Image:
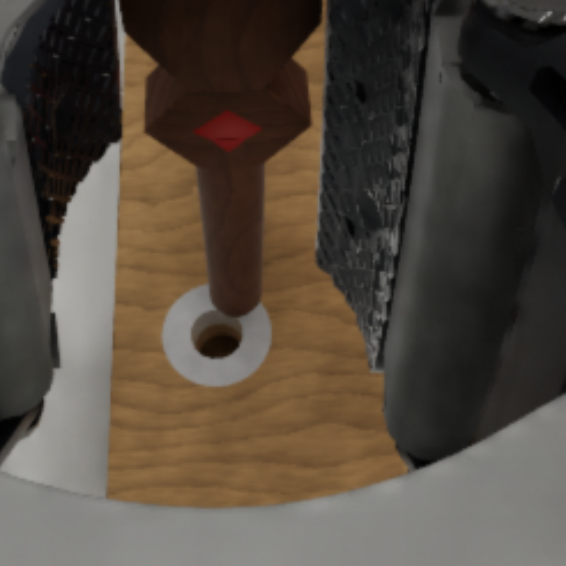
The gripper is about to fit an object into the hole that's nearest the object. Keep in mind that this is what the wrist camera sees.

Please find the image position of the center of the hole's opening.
[216, 334]

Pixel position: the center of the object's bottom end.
[236, 299]

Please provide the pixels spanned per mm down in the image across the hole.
4.3

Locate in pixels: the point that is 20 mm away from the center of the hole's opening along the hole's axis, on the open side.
[211, 310]

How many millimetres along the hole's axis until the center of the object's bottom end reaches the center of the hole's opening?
Hard to tell from nearly end-on: probably 4 to 25 mm. A side view would settle it.

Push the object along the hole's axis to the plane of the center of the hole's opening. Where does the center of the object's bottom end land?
[237, 308]

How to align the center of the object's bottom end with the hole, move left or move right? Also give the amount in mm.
4.7 mm left

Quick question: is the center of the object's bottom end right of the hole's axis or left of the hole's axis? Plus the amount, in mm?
4.7 mm right

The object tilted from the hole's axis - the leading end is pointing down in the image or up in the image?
down

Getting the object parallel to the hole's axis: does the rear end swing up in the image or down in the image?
down

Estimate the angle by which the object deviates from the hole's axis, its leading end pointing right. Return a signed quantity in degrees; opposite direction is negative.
-1.4

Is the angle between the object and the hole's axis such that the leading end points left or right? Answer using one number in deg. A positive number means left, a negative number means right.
1.4

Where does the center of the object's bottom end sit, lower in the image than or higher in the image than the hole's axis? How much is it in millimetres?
5.8 mm higher
